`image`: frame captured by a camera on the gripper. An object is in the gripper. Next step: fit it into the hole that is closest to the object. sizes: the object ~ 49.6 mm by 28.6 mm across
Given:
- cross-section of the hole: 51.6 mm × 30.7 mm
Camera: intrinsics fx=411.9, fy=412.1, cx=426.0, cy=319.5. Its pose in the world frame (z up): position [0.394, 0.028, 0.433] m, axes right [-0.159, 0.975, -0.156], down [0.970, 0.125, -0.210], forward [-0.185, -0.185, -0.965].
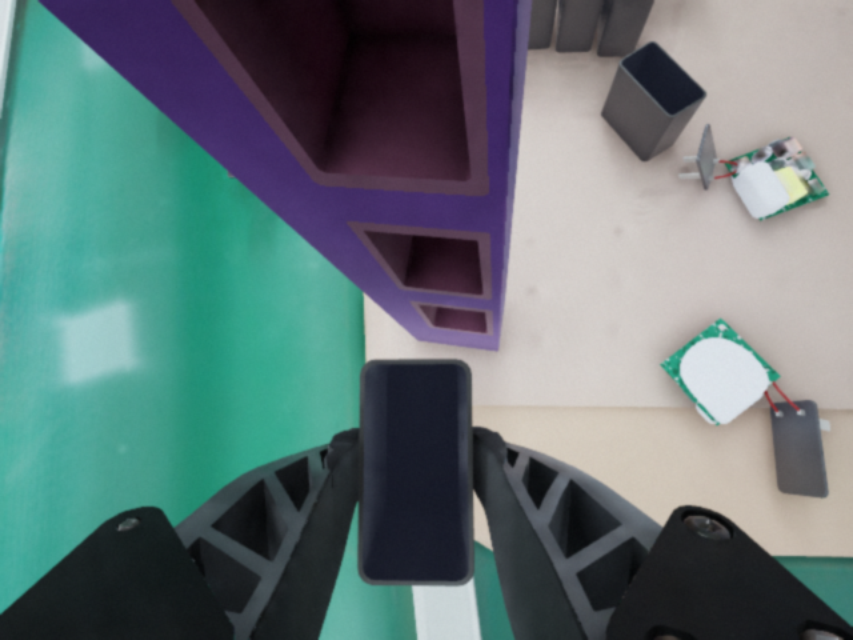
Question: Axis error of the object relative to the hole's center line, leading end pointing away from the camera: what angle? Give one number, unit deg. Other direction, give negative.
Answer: -5
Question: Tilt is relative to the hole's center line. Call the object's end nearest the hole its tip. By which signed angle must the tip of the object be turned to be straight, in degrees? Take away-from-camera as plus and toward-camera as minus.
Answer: +5°
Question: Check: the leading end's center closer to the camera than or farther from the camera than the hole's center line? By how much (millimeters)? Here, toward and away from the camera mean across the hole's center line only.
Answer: farther, 3.3 mm
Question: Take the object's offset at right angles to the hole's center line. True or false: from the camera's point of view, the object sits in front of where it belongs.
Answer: False
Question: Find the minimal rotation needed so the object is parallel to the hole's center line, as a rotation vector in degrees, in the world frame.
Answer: [0, -6, -8]
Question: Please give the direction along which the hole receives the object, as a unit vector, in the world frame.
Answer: [-1.00, 0.00, 0.00]
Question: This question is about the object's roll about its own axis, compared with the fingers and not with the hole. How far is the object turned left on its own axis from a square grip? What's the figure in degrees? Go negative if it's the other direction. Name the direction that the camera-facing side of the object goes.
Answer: 1
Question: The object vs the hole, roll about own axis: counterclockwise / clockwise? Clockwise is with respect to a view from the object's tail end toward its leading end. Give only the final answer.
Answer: clockwise
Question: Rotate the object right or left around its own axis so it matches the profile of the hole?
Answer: left
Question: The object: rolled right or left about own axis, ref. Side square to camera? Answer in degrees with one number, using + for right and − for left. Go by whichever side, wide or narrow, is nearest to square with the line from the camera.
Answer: -2
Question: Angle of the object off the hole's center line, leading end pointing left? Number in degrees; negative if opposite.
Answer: 9
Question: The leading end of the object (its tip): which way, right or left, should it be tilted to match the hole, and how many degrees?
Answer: Right, 9°
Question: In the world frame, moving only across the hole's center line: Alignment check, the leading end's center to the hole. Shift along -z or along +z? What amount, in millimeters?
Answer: +z, 3.3 mm
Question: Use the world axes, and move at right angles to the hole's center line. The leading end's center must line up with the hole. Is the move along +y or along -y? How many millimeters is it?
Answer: +y, 0.2 mm
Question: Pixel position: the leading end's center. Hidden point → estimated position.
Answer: (419, 359)
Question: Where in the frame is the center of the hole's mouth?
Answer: (433, 268)
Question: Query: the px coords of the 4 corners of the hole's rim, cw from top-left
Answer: (363, 230), (477, 240), (483, 295), (404, 286)
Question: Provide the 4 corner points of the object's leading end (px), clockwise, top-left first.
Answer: (363, 359), (467, 358), (458, 359), (386, 360)
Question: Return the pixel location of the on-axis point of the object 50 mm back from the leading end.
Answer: (419, 525)
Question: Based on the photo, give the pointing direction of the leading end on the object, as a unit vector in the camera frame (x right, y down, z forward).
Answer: [0.00, -0.99, 0.10]
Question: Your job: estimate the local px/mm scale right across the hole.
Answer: 3.1
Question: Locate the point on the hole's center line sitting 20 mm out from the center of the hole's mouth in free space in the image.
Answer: (423, 329)
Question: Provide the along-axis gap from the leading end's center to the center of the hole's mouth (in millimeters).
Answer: 29.2 mm
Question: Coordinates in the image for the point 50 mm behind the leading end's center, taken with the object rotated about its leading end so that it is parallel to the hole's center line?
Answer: (391, 528)
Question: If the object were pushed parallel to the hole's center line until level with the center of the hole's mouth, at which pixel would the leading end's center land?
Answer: (434, 271)
